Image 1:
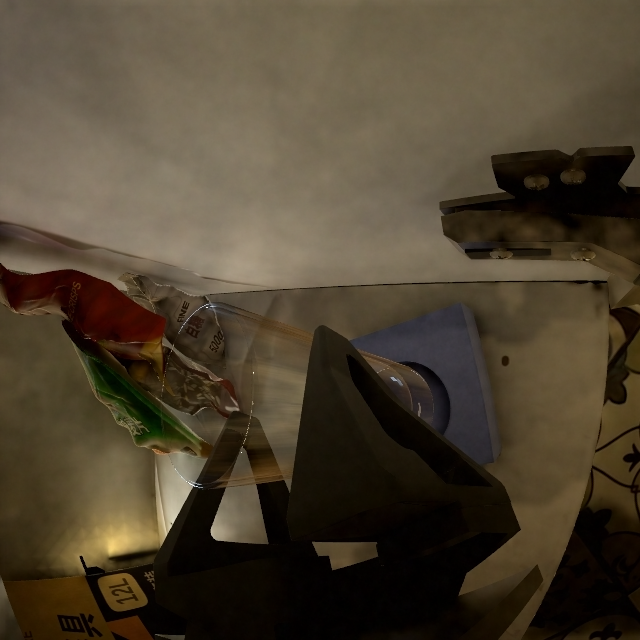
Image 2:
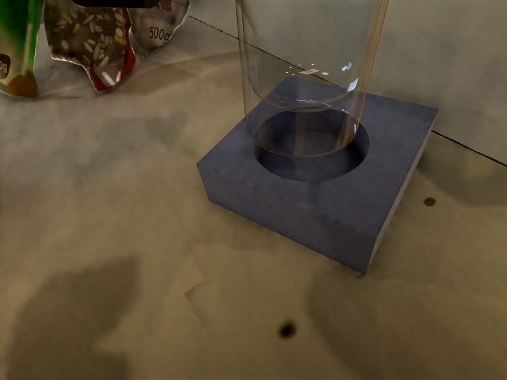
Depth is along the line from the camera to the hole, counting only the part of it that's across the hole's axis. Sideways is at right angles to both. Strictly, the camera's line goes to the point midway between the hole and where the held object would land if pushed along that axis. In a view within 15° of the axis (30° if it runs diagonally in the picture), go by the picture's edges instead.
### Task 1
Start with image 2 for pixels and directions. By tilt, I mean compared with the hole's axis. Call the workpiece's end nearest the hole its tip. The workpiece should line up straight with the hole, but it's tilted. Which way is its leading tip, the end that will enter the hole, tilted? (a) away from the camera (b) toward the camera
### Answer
b
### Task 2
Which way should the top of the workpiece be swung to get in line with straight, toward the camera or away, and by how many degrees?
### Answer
Toward the camera, 5.6°
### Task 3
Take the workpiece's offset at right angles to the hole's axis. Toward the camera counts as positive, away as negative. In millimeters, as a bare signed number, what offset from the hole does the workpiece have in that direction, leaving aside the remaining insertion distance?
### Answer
-4
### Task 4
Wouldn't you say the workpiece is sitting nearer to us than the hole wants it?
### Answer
No
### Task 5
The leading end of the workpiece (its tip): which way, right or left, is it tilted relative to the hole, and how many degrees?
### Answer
Left, 4.2°
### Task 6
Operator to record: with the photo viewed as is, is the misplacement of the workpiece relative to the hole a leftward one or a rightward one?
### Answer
Leftward
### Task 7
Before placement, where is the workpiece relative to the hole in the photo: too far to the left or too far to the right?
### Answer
It's too far to the left.
